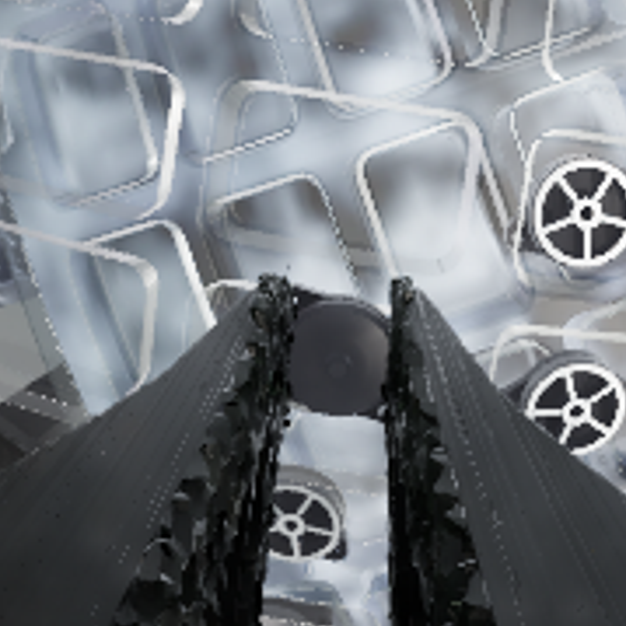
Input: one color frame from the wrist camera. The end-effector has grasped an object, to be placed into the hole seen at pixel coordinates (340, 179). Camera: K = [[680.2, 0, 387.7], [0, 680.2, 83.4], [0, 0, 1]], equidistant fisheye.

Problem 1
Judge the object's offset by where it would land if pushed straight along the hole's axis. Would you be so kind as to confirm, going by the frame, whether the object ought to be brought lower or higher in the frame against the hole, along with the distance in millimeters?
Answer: Higher, 27 mm
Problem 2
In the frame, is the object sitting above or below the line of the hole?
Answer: Below
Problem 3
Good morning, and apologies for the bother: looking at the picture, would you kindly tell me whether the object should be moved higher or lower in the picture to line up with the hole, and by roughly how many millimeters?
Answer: Higher, by 27 mm
